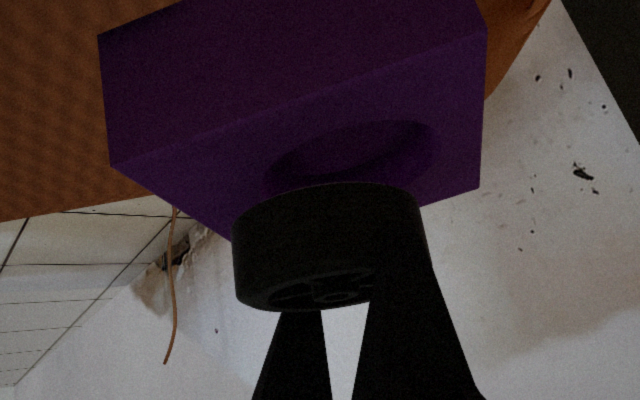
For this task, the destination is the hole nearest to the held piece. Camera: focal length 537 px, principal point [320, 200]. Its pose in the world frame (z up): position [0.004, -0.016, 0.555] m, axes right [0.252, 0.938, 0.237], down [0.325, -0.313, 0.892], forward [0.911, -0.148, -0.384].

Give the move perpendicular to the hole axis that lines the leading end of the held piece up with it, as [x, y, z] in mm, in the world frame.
[6.6, 7.9, 0.0]
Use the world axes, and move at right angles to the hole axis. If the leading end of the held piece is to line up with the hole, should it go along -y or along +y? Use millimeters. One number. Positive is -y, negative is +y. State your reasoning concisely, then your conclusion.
Move right ≈ 8.6 mm, along [0.12, 0.99, 0.00]
Move farther from the camera ≈ 5.6 mm, along [0.99, -0.12, 0.00]
y: 8.6 × 0.99 + 5.6 × -0.12 = 7.8 mm
Answer: -7.8
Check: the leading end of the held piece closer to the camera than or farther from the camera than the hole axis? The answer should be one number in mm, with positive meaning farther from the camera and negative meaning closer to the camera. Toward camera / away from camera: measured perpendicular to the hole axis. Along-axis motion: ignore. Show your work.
Leading end at [323, 212], hole at [351, 172]
Gap along the axis ≈ 9.9 mm
Pushed straight in, it lands at [312, 172]
Its miss has a component of 10.3 px closer to the camera
Scale that way ≈ 1.83 px/mm
Offset = 10.3 / 1.83 = 5.6 mm
Answer: -5.6
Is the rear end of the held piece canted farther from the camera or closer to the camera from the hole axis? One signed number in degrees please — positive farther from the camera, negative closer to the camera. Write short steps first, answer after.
If it were straight, the held piece would be seen about 69° from end-on
It's seen about 69° from end-on
Its rear end leans 69 - 69 = 0°
Answer: 0
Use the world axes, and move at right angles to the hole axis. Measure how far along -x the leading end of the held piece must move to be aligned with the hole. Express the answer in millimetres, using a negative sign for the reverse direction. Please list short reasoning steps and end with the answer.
Move right ≈ 8.6 mm, along [0.12, 0.99, 0.00]
Move farther from the camera ≈ 5.6 mm, along [0.99, -0.12, 0.00]
x: 8.6 × 0.12 + 5.6 × 0.99 = 6.6 mm
Answer: -6.6
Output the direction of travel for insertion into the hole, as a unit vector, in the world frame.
[0.00, 0.00, -1.00]
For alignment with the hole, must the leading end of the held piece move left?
no
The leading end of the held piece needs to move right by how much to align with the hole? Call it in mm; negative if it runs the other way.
8.6
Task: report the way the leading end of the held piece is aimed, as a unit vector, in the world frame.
[0.01, 0.10, -1.00]
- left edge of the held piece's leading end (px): [240, 227]
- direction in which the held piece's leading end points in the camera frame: [-0.14, -0.92, 0.37]
